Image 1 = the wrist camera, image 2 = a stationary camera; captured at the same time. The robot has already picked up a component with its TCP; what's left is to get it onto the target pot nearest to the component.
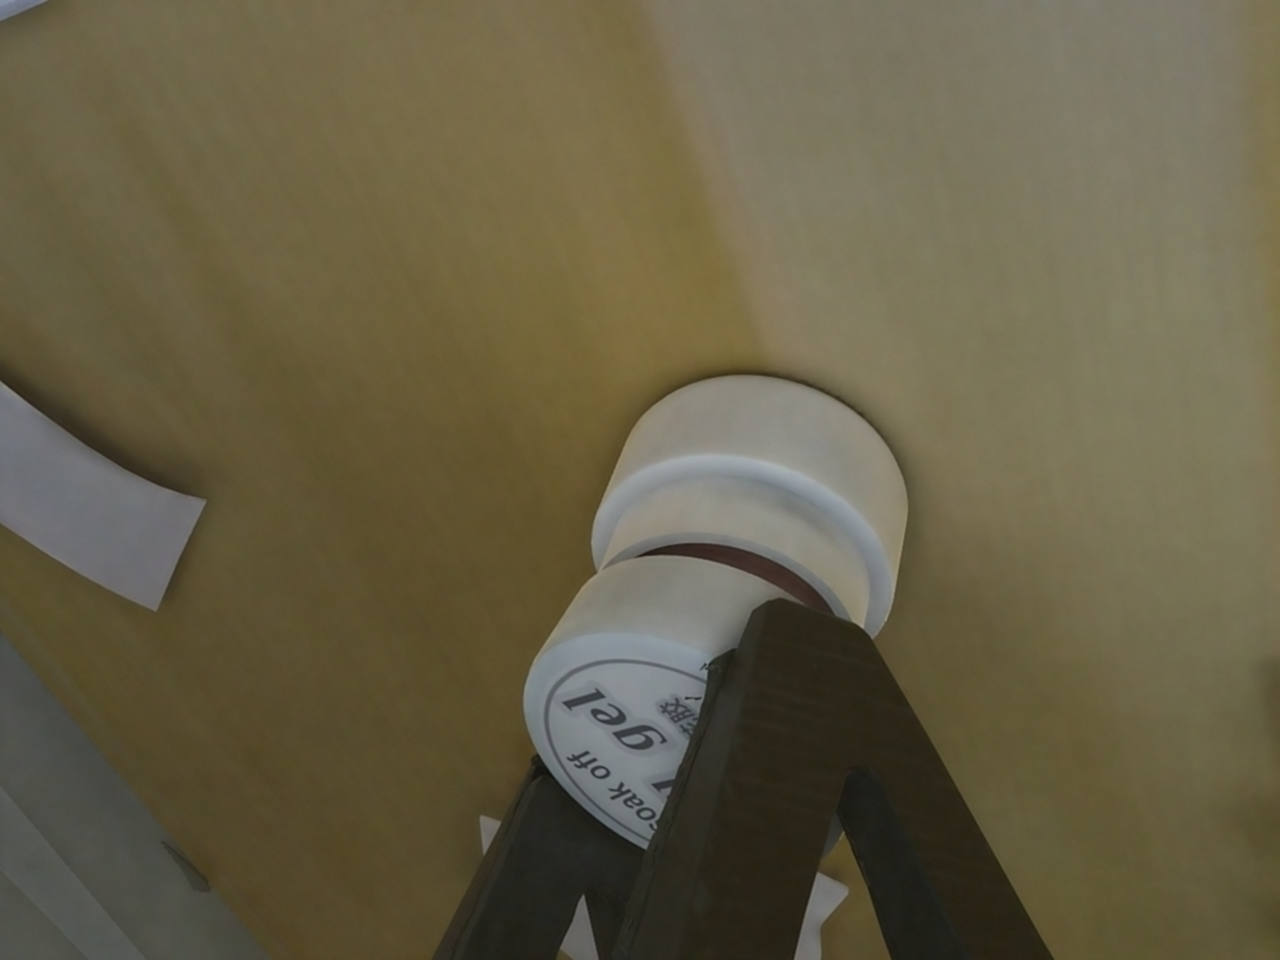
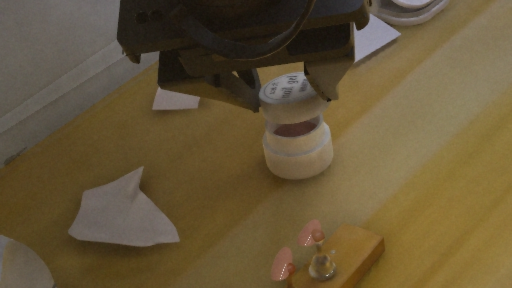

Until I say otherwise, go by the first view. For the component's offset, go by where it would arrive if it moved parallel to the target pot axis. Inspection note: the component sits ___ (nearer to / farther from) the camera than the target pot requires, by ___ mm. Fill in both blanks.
Nearer to, 2 mm
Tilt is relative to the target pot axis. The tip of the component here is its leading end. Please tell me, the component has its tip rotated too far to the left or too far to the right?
Too far to the right.
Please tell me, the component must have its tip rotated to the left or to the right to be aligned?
To the left.
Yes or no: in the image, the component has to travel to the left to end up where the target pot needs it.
Yes
